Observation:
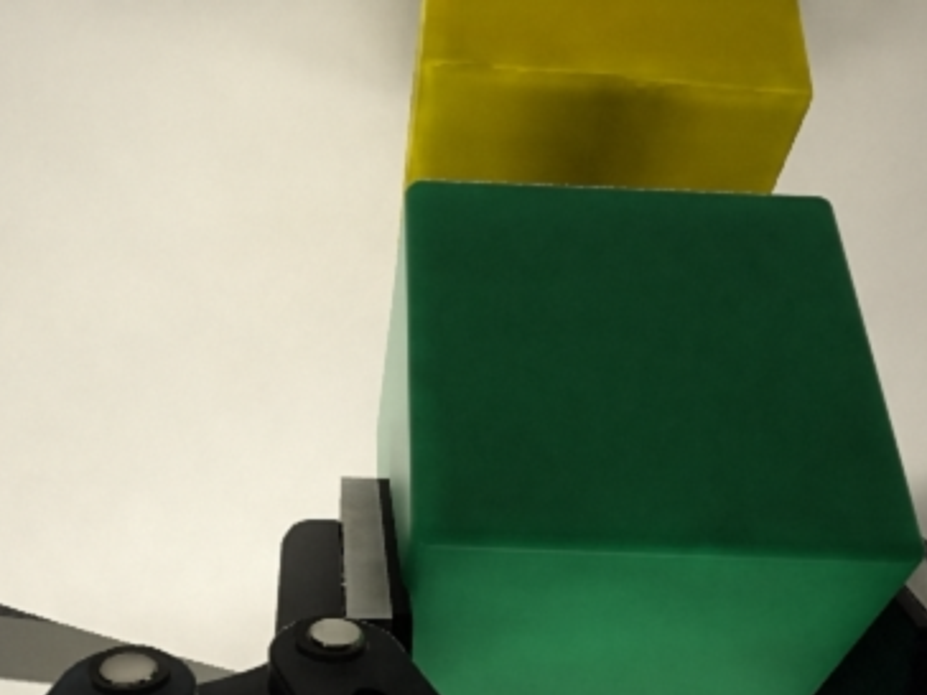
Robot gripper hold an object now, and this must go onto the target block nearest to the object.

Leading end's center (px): (578, 321)
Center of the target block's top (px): (580, 220)
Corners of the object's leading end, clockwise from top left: (406, 171), (834, 189), (713, 439), (376, 426)
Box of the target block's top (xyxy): [391, 59, 819, 350]
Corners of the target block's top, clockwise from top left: (420, 59), (819, 94), (708, 350), (391, 320)
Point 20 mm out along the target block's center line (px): (582, 330)
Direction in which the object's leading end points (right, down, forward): [0.02, -0.83, 0.55]
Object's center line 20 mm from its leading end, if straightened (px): (580, 445)
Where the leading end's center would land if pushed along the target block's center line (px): (577, 221)

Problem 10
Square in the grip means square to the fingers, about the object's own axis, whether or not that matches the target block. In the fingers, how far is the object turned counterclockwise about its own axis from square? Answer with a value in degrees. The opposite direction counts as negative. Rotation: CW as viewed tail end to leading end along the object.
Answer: -1

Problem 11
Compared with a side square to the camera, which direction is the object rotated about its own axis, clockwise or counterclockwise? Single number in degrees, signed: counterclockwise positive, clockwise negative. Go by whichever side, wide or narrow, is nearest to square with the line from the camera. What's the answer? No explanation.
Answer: -15

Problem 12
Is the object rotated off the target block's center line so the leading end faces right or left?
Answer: Left

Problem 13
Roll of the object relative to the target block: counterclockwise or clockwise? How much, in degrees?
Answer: 0°
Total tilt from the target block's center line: 4°
